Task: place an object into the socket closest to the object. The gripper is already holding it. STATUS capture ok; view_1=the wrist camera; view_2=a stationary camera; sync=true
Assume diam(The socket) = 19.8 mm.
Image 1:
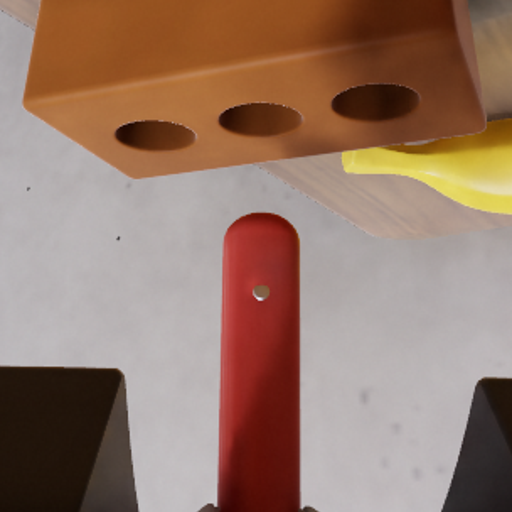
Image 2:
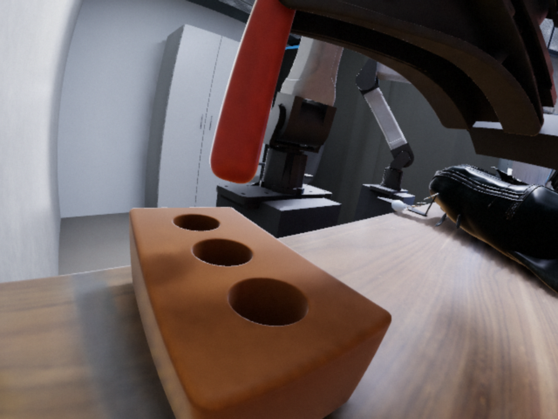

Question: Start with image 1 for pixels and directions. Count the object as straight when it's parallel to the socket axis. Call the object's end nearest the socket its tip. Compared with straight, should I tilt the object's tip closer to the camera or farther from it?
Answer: Closer to the camera.
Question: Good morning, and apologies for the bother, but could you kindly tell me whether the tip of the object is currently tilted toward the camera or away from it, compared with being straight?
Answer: Away
